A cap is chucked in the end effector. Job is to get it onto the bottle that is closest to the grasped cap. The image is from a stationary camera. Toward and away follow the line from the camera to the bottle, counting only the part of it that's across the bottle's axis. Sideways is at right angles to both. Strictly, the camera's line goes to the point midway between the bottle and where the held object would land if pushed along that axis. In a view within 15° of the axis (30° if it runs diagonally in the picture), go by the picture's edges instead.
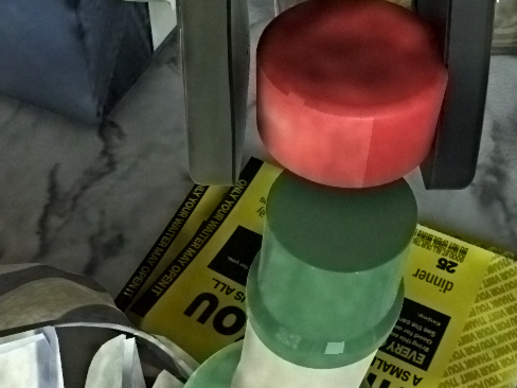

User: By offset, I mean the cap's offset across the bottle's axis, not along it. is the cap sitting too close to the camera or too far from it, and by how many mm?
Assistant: too far from the camera, 13.4 mm
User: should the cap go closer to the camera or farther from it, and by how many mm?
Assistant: closer to the camera, 13.4 mm
